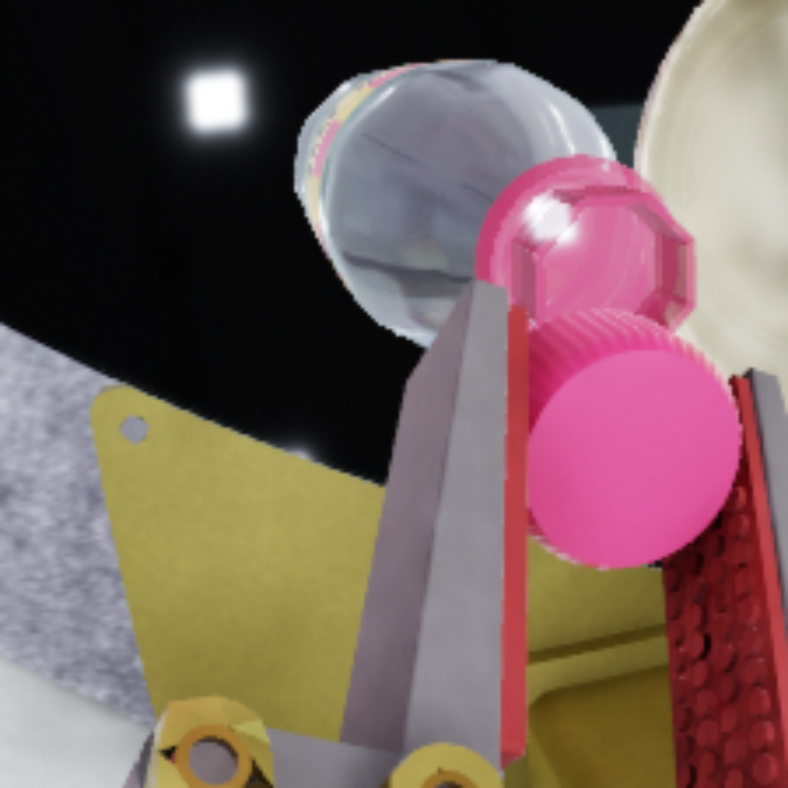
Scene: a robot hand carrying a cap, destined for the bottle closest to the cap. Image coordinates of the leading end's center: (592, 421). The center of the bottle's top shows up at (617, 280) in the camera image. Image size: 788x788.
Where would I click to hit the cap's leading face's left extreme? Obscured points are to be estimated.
(477, 431)

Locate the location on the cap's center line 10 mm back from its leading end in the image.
(618, 445)

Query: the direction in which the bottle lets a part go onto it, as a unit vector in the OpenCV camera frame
[-0.27, -0.17, 0.95]

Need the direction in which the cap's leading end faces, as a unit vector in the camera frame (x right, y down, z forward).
[-0.27, -0.18, 0.95]

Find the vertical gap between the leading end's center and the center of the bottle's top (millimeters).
9

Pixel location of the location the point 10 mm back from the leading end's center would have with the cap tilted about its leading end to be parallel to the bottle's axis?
(618, 445)

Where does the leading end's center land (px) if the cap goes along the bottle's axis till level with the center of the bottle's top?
(570, 402)

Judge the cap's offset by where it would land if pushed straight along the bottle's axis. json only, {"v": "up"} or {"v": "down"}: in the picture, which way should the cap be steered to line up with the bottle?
{"v": "up"}

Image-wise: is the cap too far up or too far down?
Too far down

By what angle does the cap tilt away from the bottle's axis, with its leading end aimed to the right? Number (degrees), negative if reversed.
0

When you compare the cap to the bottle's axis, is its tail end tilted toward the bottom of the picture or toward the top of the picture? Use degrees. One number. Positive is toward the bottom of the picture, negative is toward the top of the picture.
0
